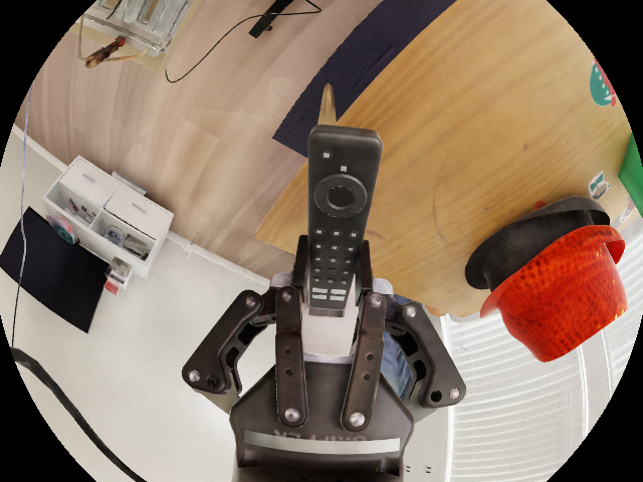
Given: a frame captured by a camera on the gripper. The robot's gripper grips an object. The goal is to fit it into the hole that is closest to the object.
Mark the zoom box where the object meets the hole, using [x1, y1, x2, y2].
[260, 200, 420, 360]
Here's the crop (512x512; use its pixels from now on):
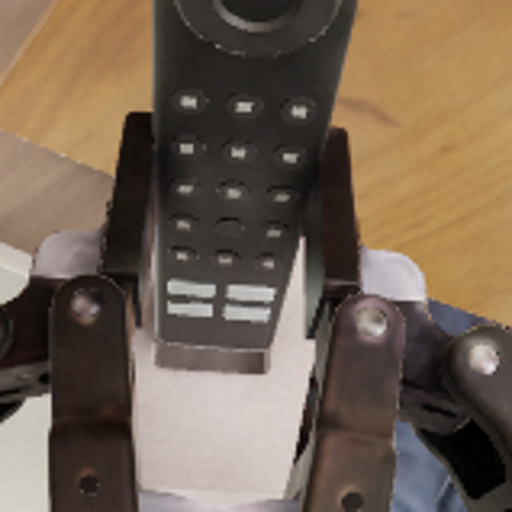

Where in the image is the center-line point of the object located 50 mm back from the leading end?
[229, 222]

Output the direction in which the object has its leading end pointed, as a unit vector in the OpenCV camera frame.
[-0.04, 0.69, 0.72]

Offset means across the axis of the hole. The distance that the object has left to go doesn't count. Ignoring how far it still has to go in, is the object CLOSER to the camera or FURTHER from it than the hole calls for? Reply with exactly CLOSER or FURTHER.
FURTHER

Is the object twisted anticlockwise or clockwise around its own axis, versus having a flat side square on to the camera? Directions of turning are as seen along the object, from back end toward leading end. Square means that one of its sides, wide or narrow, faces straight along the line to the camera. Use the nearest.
Anticlockwise

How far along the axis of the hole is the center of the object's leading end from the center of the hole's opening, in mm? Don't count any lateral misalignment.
Can't tell exactly at this size: probably 0 to 9 mm. A closer look would help.

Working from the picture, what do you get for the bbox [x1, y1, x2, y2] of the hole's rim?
[151, 314, 272, 375]

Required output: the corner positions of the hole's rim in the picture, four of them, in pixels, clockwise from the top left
[155, 314], [272, 321], [271, 375], [151, 368]

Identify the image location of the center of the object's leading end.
[215, 328]

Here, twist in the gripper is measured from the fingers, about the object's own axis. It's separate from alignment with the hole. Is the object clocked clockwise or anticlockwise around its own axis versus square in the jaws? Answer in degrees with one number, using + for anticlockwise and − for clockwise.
0

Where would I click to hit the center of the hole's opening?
[212, 345]

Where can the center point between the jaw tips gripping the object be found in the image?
[236, 144]

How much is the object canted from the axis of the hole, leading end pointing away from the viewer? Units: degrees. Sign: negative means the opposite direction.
-7

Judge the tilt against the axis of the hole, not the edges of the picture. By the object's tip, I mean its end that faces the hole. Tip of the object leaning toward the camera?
Yes

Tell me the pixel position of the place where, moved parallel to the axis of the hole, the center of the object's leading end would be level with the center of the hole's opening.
[214, 330]

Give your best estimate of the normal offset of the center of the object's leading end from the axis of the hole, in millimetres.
4.5 mm
